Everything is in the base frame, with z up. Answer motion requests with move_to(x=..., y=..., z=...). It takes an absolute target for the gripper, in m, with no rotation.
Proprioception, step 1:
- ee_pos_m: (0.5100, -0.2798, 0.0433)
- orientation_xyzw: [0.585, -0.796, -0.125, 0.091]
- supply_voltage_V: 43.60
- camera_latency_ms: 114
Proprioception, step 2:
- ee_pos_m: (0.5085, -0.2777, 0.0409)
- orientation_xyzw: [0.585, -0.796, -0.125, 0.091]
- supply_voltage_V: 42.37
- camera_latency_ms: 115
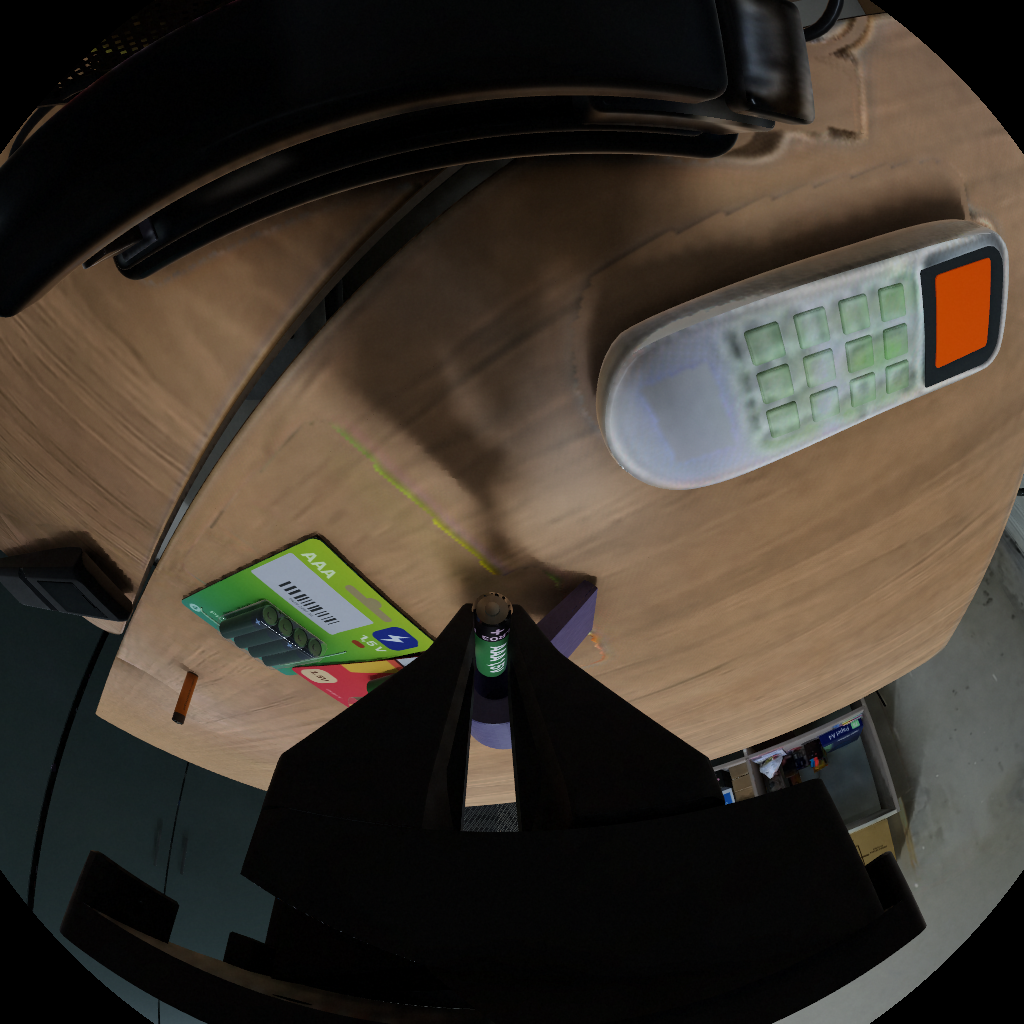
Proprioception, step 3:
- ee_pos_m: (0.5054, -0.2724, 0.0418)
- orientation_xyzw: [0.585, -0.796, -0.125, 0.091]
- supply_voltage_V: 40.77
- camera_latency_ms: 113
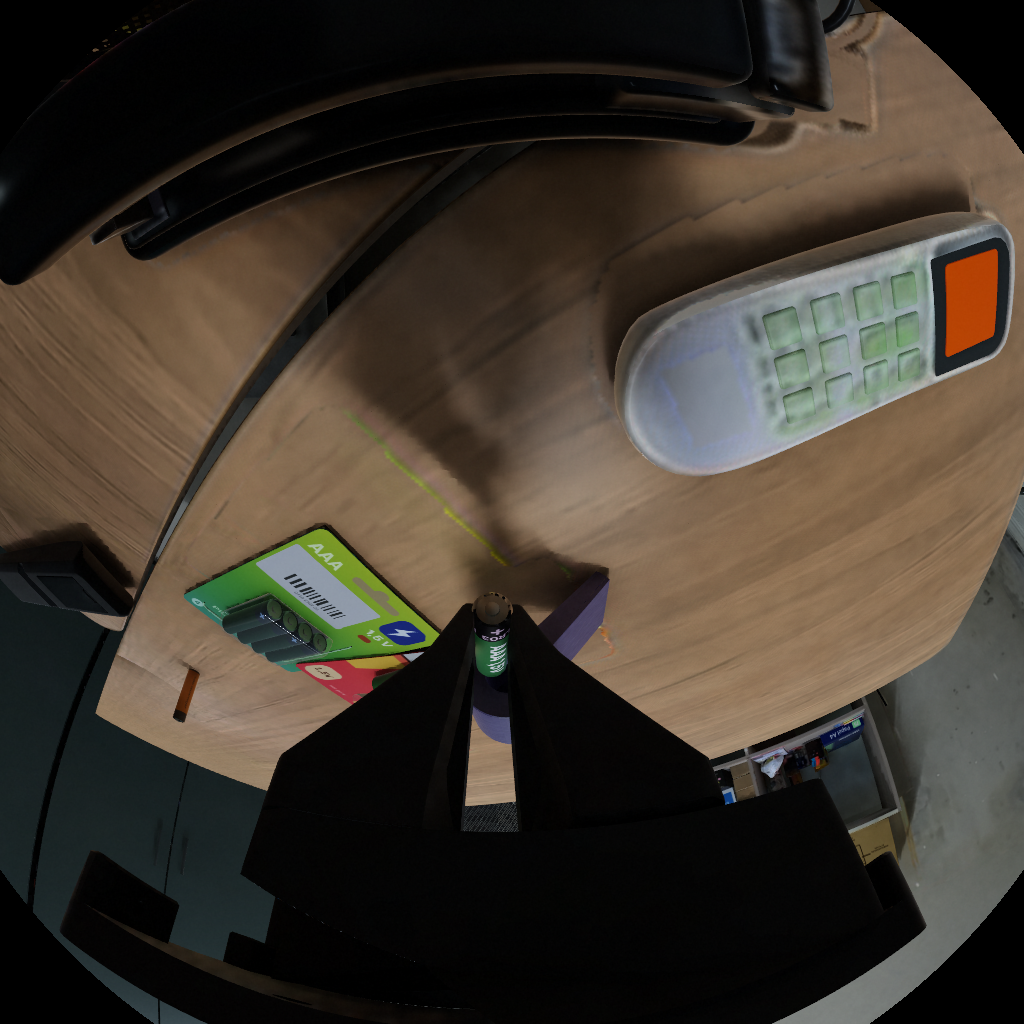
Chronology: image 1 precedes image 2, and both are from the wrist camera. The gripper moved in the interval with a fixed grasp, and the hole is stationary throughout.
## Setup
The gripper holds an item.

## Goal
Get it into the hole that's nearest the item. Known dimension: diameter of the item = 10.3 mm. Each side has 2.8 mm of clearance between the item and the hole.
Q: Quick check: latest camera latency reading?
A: 113 ms
